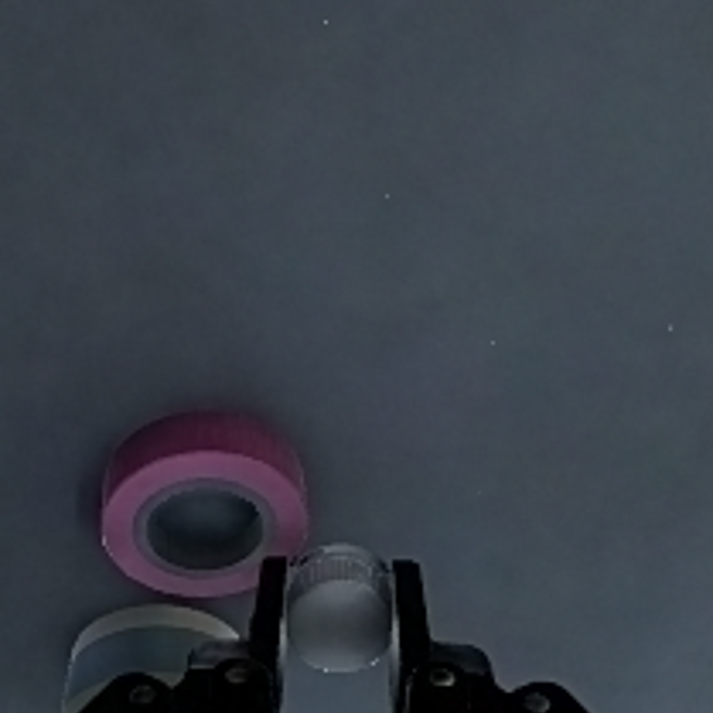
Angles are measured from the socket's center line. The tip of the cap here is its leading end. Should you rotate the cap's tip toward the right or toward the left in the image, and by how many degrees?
Toward the left, 6°
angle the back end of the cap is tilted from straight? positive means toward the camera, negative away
+20°
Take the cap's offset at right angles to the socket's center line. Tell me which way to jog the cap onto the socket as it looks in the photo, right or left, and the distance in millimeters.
Left, 31.6 millimeters
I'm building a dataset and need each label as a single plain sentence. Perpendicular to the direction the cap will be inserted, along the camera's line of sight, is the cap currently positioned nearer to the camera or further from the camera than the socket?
It is positioned further from the camera.
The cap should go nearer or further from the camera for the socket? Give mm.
Nearer, 8.8 mm.
